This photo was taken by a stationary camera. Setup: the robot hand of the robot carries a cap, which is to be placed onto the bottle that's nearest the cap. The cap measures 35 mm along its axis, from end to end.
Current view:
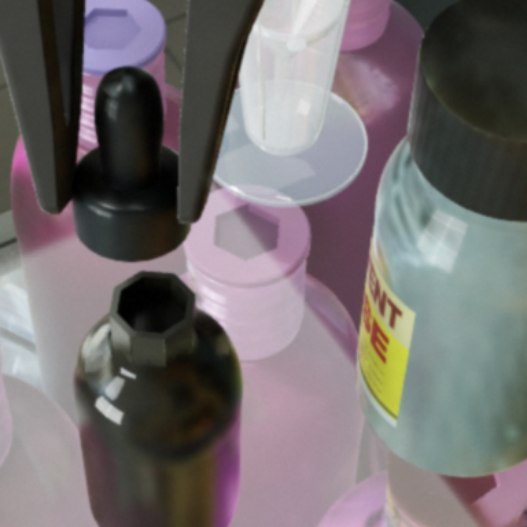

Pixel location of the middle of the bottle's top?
(152,304)

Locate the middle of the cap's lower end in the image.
(133,223)

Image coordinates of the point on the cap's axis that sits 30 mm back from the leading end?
(128,97)

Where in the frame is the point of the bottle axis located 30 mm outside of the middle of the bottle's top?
(146,203)

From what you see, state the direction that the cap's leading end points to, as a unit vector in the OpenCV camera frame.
[-0.03, 0.69, 0.72]

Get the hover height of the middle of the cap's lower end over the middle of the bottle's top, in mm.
19.0 mm

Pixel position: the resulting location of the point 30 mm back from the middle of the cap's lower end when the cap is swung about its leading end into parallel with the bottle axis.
(124,110)

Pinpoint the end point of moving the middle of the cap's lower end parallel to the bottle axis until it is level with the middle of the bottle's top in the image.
(137,285)

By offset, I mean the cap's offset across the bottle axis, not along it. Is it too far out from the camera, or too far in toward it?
Too far out from the camera, 4.8 mm.

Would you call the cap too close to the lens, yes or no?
No

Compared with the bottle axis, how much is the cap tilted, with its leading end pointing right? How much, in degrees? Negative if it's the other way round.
-1

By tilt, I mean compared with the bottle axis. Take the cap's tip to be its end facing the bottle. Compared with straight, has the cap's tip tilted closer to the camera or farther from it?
Closer to the camera.

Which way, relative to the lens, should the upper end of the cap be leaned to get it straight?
Toward the lens
